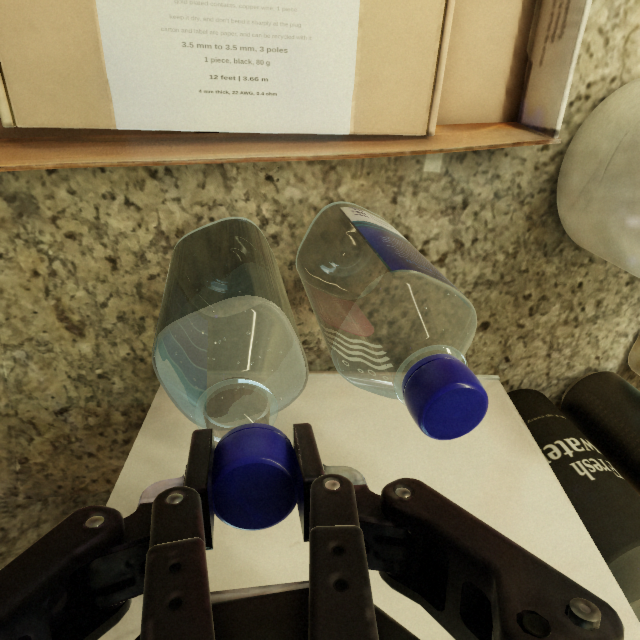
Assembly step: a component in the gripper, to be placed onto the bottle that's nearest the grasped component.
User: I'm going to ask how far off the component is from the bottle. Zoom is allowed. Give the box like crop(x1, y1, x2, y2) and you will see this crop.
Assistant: crop(190, 360, 330, 500)
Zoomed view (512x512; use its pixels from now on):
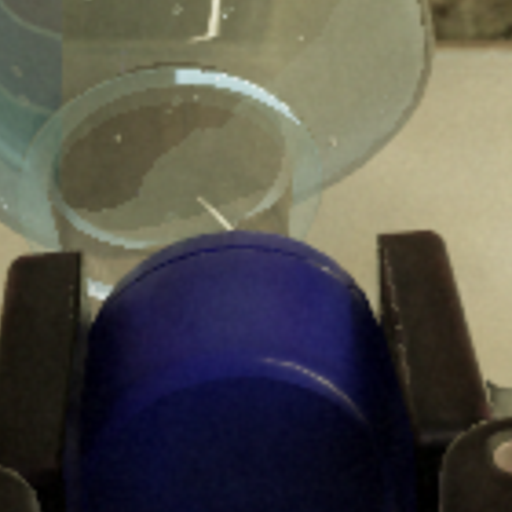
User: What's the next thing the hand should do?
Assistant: Swing the component's tail end 3.1° right and 10.2° away from the camera, pivoting on its leading end. Move the component 5 mm left. Then slide it straight on.
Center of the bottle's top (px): (180, 312)
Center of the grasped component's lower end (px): (234, 351)
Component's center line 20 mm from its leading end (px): (236, 488)
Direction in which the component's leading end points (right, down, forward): [-0.14, -0.33, 0.93]
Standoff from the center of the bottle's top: 6 mm
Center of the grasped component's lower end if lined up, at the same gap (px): (183, 356)
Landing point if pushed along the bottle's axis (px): (230, 307)
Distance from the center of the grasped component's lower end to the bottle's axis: 5 mm
